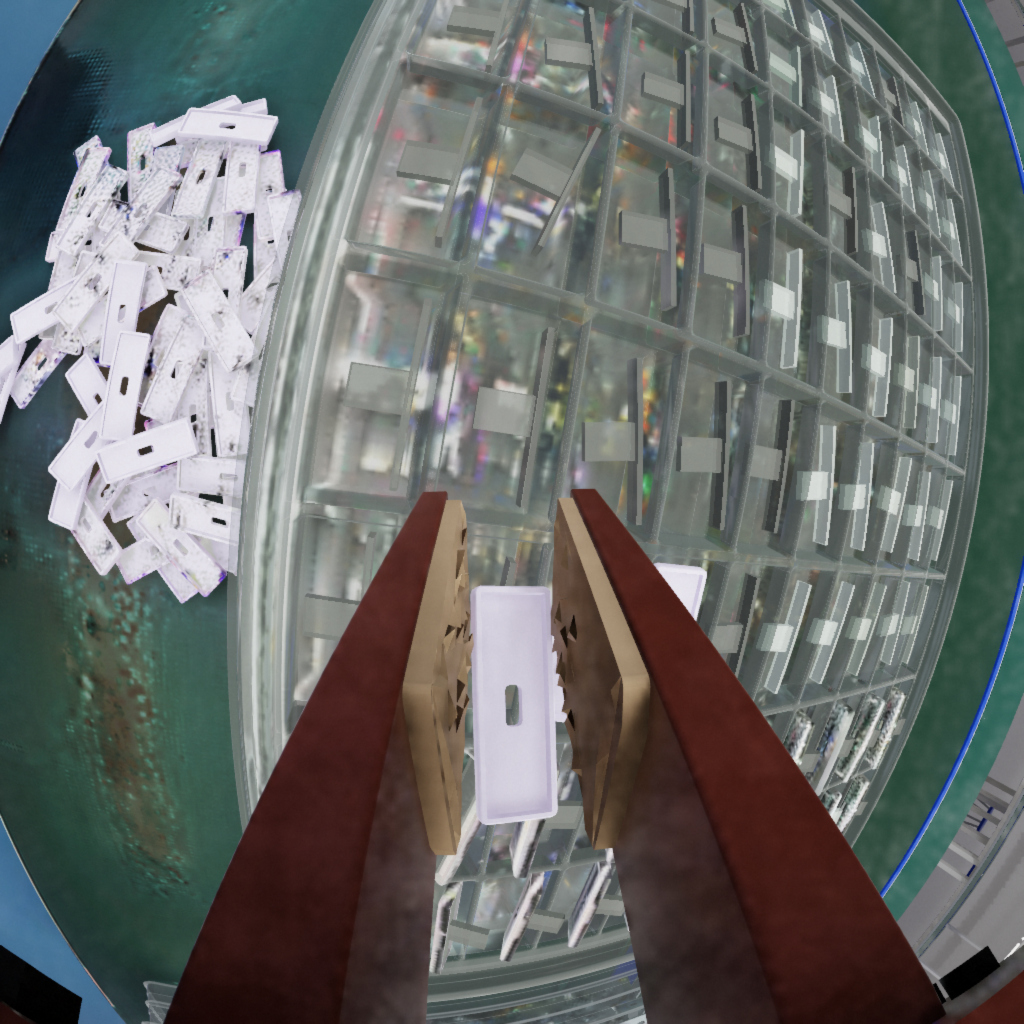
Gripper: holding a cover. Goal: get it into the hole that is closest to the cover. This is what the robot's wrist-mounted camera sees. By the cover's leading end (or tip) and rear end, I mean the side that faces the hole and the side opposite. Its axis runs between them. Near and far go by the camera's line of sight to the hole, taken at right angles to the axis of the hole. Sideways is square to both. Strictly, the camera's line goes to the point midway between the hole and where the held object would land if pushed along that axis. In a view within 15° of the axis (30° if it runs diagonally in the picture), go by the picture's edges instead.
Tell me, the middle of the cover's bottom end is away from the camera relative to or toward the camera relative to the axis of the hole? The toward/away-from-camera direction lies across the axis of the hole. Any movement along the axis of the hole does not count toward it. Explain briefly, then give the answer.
Leading end at (510, 704), hole at (471, 646)
Gap along the axis ≈ 18.9 mm
Pushed straight in, it lands at (478, 653)
Its miss has a component of 9.3 px away from the camera
Scale that way ≈ 4.75 px/mm
Offset = 9.3 / 4.75 = 2.0 mm
Answer: away
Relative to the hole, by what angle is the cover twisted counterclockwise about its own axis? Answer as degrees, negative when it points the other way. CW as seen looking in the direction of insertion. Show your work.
Across its leading end, its midline runs from (507, 588) to (514, 816)
Matched to the hole, that would run from (514, 589) to (507, 816)
So it's rolled about 4° counterclockwise
Answer: 4
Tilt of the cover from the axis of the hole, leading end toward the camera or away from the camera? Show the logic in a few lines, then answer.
Leading end at (510, 704)
10 mm back along its center line: (532, 710)
If it were straight, that would be at (533, 740)
The difference has a component of 21.6 px toward the camera
At about 5.63 px/mm, that's 21.6 / 5.63 = 3.8 mm
Its rear end leans asin(3.8 / 10) = 22° that way, so its leading end points away from the camera
Answer: away
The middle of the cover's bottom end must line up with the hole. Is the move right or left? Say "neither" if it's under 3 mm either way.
neither
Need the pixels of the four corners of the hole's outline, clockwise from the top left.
(429, 530), (545, 543), (507, 738), (404, 739)
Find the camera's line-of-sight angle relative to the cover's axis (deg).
18°
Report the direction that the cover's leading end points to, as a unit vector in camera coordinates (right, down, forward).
[-0.29, 0.28, 0.91]
